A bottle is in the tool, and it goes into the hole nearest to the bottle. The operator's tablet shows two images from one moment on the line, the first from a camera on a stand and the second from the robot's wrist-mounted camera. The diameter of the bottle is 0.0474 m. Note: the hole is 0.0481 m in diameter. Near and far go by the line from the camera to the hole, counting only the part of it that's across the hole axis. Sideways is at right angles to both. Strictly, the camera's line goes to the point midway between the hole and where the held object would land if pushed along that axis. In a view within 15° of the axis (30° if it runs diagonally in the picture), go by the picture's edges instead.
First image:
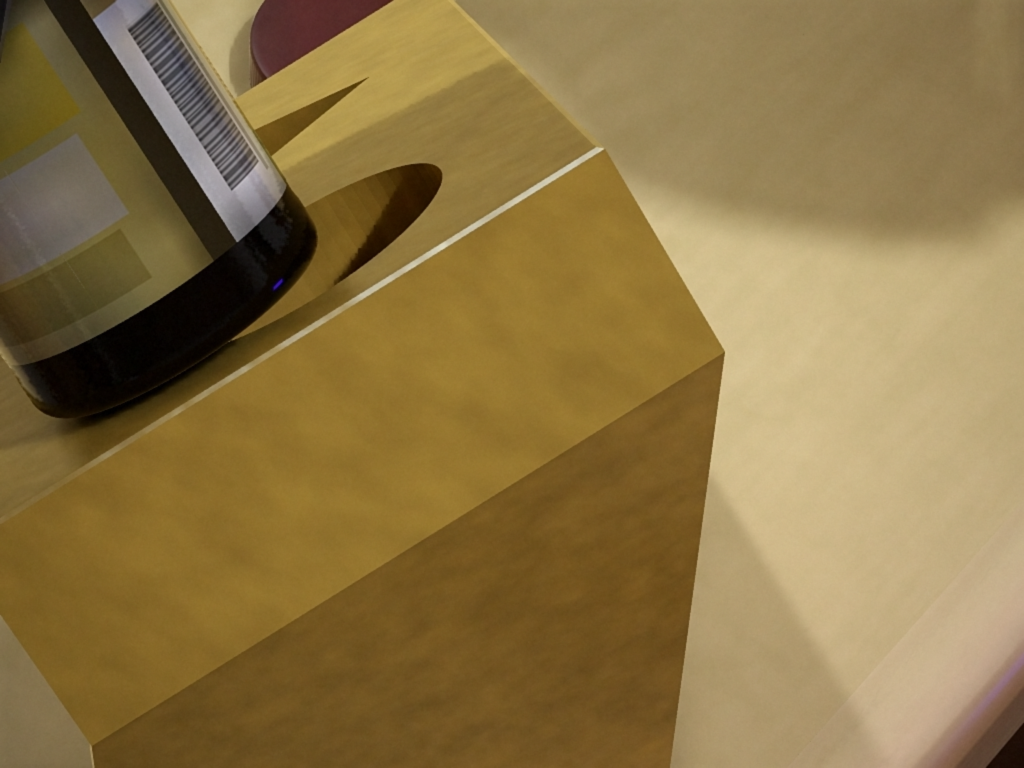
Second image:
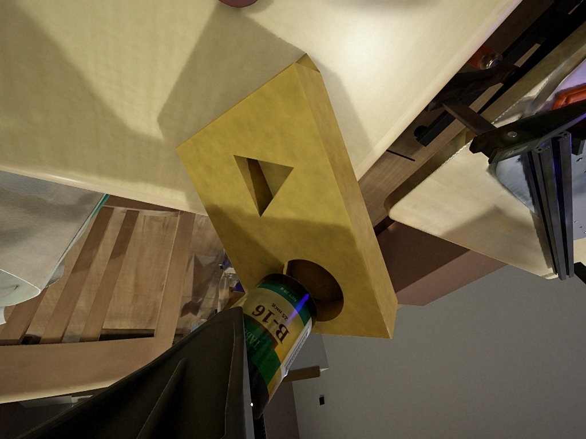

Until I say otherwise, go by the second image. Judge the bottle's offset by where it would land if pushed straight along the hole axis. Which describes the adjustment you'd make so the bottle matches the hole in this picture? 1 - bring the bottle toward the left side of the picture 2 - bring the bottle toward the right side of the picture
2
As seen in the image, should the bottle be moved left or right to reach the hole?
Right
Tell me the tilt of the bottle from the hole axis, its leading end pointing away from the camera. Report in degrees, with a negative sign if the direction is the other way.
1
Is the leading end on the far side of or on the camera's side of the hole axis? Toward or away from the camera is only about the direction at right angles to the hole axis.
Far side
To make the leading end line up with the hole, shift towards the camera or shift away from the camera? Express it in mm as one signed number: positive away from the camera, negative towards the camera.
-18.7
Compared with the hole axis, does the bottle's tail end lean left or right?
Left
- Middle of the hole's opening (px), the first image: (298, 257)
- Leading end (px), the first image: (187, 332)
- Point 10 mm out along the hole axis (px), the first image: (262, 199)
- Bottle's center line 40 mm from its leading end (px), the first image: (31, 97)
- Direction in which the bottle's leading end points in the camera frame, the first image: [0.51, 0.81, 0.28]
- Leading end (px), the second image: (287, 300)
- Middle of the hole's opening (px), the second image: (307, 291)
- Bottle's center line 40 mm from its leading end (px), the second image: (252, 344)
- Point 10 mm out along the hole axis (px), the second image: (301, 301)
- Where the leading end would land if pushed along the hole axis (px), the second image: (288, 300)
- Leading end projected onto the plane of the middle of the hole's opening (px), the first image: (190, 337)
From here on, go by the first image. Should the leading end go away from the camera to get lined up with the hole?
Yes
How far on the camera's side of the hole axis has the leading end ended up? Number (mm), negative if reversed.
5.5
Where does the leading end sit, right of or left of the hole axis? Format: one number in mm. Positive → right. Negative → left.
-19.3
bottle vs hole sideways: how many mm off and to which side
19.3 mm, left
